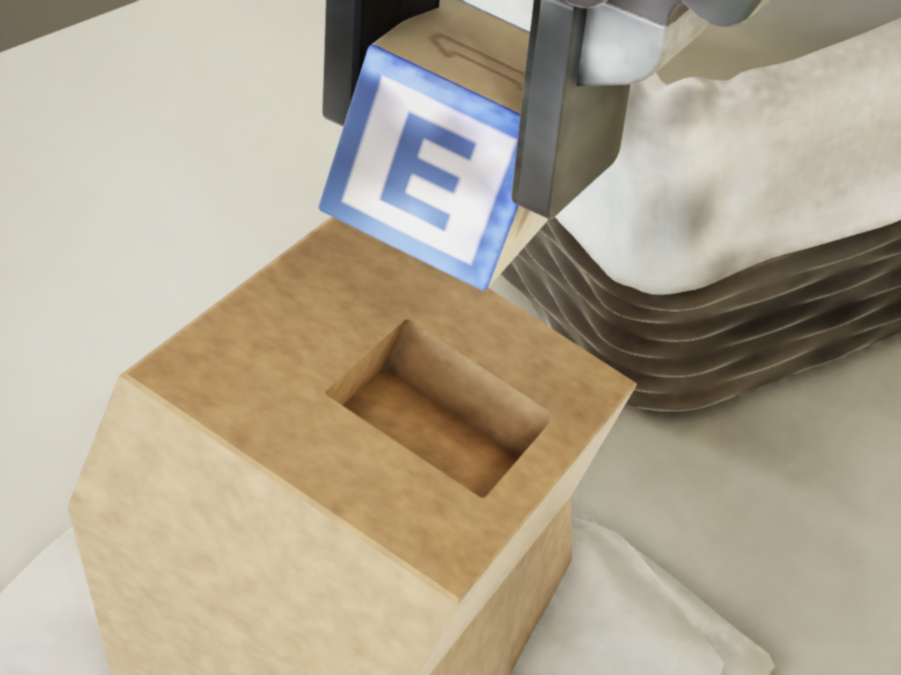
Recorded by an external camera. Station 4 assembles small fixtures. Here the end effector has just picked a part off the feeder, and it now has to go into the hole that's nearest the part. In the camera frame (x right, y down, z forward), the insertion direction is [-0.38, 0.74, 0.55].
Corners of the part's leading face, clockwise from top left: (315, 210), (390, 145), (547, 221), (484, 293)
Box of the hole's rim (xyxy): [323, 318, 555, 499]
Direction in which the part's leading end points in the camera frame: [-0.29, 0.79, 0.53]
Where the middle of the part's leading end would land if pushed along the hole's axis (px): (370, 349)
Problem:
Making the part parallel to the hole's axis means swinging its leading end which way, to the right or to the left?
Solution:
Left
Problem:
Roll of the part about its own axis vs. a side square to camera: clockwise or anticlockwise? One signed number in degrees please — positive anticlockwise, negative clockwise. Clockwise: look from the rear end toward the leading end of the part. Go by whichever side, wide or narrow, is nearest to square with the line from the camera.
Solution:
-13
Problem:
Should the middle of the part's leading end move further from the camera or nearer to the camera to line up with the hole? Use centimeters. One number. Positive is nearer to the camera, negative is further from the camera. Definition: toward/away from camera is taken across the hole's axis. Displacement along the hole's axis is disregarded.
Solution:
0.5
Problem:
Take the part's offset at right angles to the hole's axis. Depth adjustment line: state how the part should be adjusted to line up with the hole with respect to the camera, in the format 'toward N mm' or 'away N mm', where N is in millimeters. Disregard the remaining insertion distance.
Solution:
toward 5 mm
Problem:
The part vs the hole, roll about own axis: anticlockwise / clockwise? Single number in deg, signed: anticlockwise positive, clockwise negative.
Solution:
3
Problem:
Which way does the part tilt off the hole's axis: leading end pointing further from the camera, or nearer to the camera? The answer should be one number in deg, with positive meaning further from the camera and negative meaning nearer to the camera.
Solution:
-1
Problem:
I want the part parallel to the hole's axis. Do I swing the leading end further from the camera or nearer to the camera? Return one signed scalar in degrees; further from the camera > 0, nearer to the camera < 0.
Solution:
1
